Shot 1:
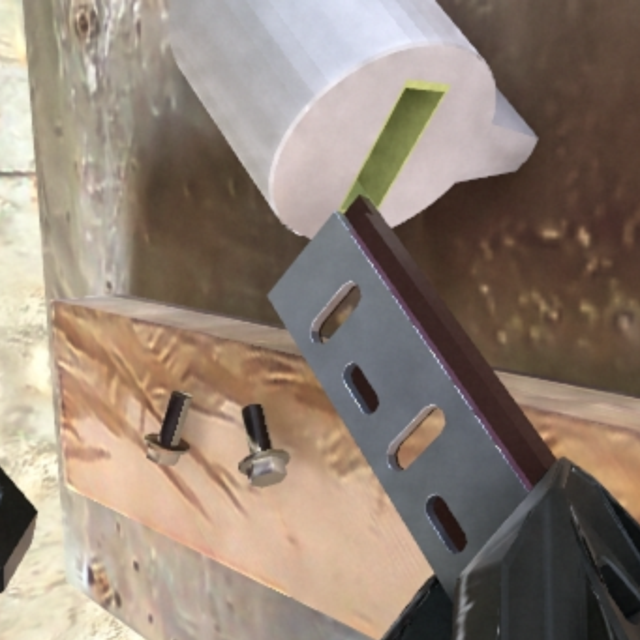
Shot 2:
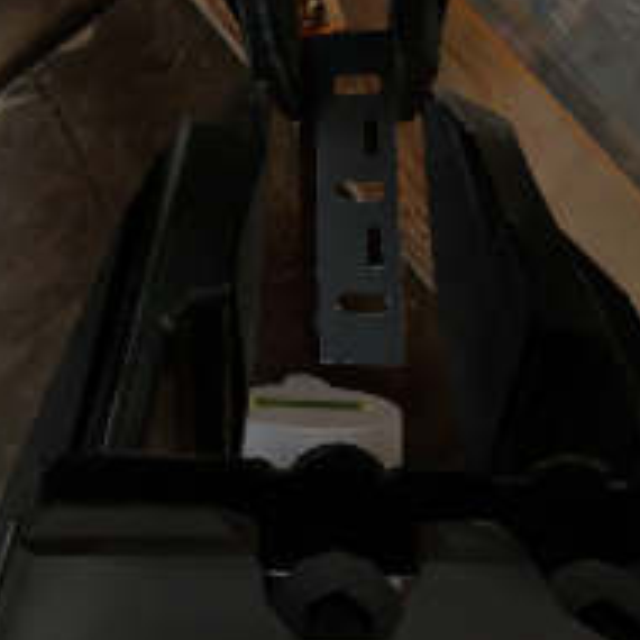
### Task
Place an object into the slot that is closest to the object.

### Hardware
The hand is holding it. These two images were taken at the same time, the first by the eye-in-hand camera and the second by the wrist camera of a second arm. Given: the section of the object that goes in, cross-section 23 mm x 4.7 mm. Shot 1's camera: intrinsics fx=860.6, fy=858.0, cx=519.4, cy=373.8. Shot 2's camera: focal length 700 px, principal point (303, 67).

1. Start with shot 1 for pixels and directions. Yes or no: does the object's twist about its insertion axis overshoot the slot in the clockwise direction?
Yes

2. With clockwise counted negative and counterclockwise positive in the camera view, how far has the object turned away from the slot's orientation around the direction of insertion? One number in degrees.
-16°

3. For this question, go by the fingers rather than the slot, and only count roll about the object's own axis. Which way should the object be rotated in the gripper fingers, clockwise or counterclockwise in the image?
Counterclockwise

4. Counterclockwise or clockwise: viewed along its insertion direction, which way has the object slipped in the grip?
It has slipped clockwise in the grip.

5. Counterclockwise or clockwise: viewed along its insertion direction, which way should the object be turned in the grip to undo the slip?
It should be turned counterclockwise in the grip.

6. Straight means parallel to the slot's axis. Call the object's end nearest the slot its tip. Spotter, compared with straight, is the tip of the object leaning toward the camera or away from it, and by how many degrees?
Away from the camera, 6°

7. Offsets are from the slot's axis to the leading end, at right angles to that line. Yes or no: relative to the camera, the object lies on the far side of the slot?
No

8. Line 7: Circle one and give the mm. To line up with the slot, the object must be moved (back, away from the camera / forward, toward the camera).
Back, away from the camera, 9 mm

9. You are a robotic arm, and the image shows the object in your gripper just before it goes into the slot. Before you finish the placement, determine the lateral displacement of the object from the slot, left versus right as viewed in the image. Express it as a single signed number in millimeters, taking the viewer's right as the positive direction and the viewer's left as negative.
-19 mm
